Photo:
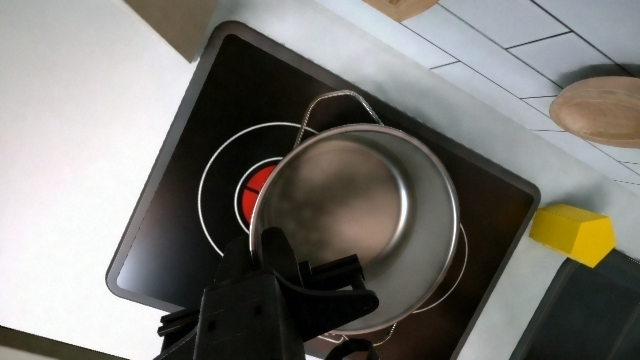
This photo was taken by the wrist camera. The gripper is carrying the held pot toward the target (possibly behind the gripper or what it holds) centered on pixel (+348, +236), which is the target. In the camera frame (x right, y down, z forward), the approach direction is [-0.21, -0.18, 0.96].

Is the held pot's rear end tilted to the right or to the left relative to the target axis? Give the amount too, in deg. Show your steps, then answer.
Leading end at [338, 210]
50 mm back along its center line: [360, 233]
If it were straight, that would be at [361, 234]
The difference has a component of 1.1 px to the left
At about 1.72 px/mm, that's 1.1 / 1.72 = 0.6 mm
Its rear end leans asin(0.6 / 50) = 1° that way, so its leading end points to the right
Final answer: 1° left
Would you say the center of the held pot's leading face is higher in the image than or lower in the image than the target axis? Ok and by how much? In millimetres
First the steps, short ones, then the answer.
Leading end at [338, 210], target at [348, 236]
Gap along the axis ≈ 3.4 mm
Pushed straight on, it lands at [336, 209]
Its miss has a component of 27.9 px toward the top of the picture
Scale that way ≈ 1.35 px/mm
Offset = 27.9 / 1.35 = 20.7 mm
Final answer: 20.7 mm higher
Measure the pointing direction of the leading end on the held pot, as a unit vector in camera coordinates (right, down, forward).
[-0.19, -0.17, 0.97]
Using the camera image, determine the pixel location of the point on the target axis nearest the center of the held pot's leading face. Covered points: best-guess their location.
[349, 238]
